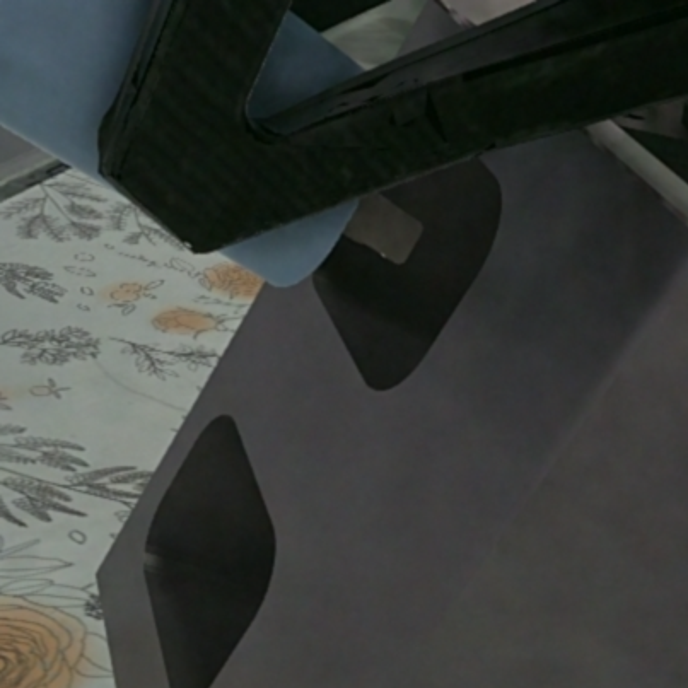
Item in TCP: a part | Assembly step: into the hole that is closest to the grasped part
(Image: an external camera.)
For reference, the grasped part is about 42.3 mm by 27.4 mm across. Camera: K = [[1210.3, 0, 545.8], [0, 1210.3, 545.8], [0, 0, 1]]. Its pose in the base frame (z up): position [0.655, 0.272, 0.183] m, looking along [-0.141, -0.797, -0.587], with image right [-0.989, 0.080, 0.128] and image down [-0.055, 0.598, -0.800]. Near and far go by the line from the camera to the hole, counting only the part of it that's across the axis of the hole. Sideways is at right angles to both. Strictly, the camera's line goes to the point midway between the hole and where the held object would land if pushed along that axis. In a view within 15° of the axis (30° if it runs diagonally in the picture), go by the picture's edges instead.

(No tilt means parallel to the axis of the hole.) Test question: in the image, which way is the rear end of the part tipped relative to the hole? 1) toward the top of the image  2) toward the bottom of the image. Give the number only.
1

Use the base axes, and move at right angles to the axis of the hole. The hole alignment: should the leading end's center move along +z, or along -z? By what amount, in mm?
0.0 mm

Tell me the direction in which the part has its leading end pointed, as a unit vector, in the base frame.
[-0.79, -0.25, -0.57]

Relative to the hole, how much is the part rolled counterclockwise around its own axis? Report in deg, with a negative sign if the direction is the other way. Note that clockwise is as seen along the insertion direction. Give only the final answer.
14

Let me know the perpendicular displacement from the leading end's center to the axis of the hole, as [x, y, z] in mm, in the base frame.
[0.0, 0.1, 0.0]

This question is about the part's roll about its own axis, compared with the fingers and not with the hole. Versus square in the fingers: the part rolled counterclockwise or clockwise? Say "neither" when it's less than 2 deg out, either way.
counterclockwise

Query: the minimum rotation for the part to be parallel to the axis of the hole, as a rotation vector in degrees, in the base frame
[-2, 5, 0]

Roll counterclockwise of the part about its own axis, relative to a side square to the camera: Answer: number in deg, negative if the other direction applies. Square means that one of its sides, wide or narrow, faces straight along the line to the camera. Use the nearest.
3

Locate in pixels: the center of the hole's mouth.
[396, 238]

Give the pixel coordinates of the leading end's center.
[392, 235]

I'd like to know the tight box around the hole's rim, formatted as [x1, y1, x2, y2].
[312, 99, 502, 389]

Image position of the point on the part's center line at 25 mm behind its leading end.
[238, 132]

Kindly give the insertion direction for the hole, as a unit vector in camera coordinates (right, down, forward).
[0.74, 0.27, 0.62]

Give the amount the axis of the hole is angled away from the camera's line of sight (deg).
64

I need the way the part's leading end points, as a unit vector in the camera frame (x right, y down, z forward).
[0.68, 0.35, 0.64]

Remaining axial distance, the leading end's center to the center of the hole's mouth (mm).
0.6 mm

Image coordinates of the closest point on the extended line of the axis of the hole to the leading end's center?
[392, 236]

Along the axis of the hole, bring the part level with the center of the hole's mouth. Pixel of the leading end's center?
[396, 237]
